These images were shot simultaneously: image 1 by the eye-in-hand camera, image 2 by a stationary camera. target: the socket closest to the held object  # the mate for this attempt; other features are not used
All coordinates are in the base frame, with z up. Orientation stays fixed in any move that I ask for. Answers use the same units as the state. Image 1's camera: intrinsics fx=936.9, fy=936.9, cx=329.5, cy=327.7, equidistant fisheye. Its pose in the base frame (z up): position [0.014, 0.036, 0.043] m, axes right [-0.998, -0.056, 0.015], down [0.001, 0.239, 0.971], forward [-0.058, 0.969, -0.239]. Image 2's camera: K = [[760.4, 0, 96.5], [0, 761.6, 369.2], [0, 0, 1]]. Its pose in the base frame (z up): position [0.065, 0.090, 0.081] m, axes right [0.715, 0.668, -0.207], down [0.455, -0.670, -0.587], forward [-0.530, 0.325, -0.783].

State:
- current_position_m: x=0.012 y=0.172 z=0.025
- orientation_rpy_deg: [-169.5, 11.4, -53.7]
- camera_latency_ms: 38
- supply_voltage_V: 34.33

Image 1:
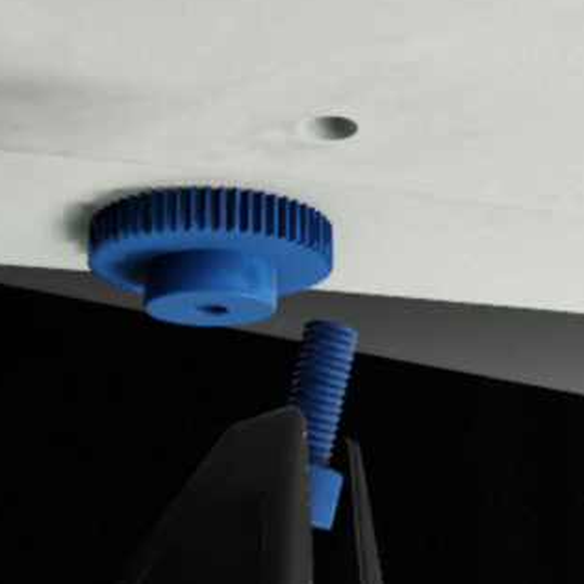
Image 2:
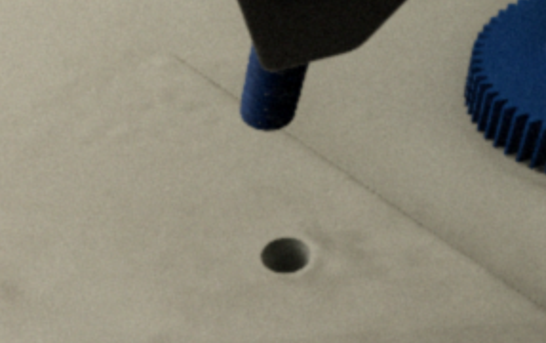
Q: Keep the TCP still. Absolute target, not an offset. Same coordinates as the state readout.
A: x=0.012 y=0.172 z=0.025
